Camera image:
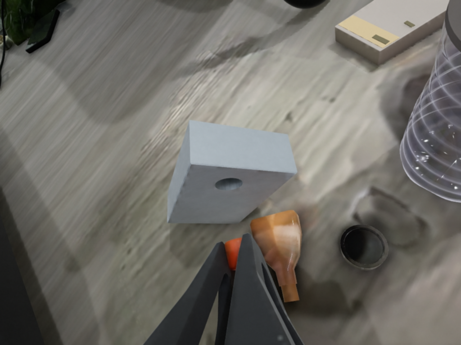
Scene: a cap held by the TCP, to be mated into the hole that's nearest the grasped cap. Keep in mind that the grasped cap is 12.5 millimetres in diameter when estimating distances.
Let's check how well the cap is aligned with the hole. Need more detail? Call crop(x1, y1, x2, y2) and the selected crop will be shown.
crop(170, 160, 270, 260)
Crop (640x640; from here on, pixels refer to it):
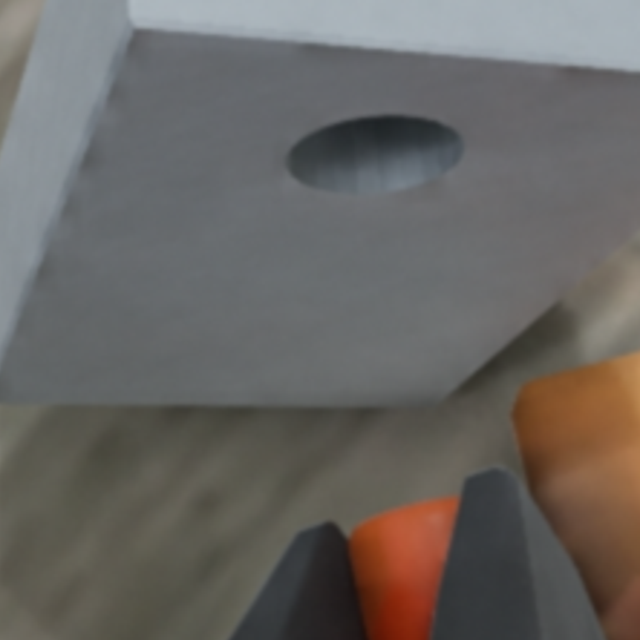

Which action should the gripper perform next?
Swing the cap's rear end 6° to the left and 3° toward the viewer, pivoting on its leading end. Shift the cap 0.8 mm to the left and 7.9 mm toward the viewer. Then push it straight in.
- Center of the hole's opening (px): [375, 156]
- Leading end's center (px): [423, 514]
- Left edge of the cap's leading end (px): [344, 530]
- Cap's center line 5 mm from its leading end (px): [437, 578]
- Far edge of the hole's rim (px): [379, 193]
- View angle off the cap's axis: 80°
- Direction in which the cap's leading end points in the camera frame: [-0.20, -0.88, 0.43]
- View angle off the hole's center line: 65°
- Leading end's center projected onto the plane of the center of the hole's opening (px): [389, 194]
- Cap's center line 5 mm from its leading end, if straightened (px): [430, 578]
